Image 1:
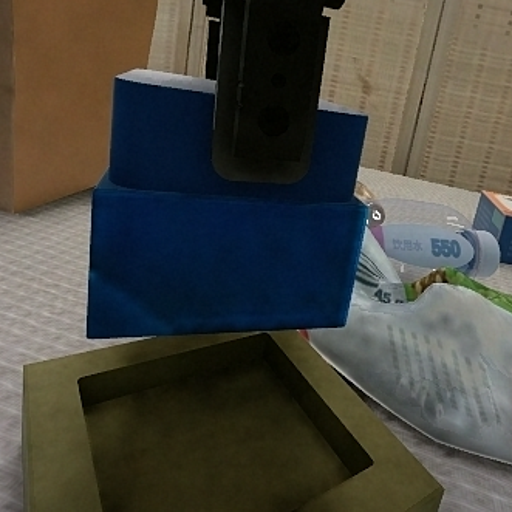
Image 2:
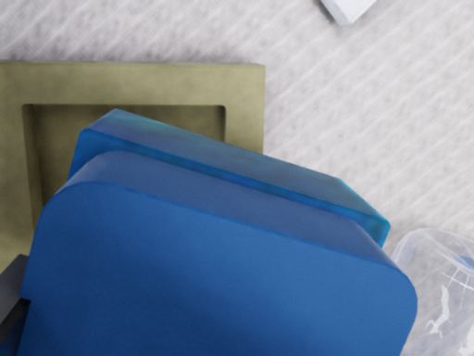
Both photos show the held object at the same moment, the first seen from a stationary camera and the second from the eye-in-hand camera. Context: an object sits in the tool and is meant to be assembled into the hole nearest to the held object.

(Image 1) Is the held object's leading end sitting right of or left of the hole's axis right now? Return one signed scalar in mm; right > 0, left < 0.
-6.6

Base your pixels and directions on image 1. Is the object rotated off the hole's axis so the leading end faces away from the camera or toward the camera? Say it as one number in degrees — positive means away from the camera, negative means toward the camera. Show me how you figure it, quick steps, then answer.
If it were straight, the object would be seen about 63° from end-on
It's seen about 63° from end-on
Its back end leans 63 - 63 = 0°
Final answer: 0

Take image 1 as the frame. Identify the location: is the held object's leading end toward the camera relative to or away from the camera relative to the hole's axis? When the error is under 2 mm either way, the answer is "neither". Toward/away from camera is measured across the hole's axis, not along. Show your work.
Image 1: leading end at (219, 272), hole at (220, 419)
Image 2: leading end at (196, 254), hole at (129, 201)
Let g be the gap along the axis, d the offset away from image 1's camera, and s the offset to the right in image 1
s ≈ -6.6 mm
In image 1 it looks 40.8 mm out along the axis: 0.72 g + 0.7 d + 0.02 s = 40.8
In image 2 it looks 22.8 mm across the axis (right is positive): 1.0 d - 0.02 s = 22.8
Solving: g = 34.8 mm, d = 22.7 mm
Final answer: Away

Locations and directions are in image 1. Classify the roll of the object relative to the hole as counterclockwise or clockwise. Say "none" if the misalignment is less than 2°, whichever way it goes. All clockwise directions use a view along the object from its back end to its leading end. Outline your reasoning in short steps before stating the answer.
Across its leading end, its midline runs from (107, 271) to (314, 272)
Matched to the hole, that would run from (108, 288) to (303, 259)
So it's rolled about 18° clockwise
Final answer: Clockwise

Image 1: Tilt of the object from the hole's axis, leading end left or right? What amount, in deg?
Right, 1°
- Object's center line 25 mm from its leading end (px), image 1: (228, 198)
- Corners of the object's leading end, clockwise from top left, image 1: (122, 229), (292, 235), (347, 327), (84, 339)
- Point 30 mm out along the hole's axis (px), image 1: (234, 329)
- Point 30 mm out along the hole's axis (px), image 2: (113, 233)
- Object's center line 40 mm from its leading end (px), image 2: (195, 333)
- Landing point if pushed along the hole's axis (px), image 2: (197, 213)
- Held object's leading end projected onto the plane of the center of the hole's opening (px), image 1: (206, 365)
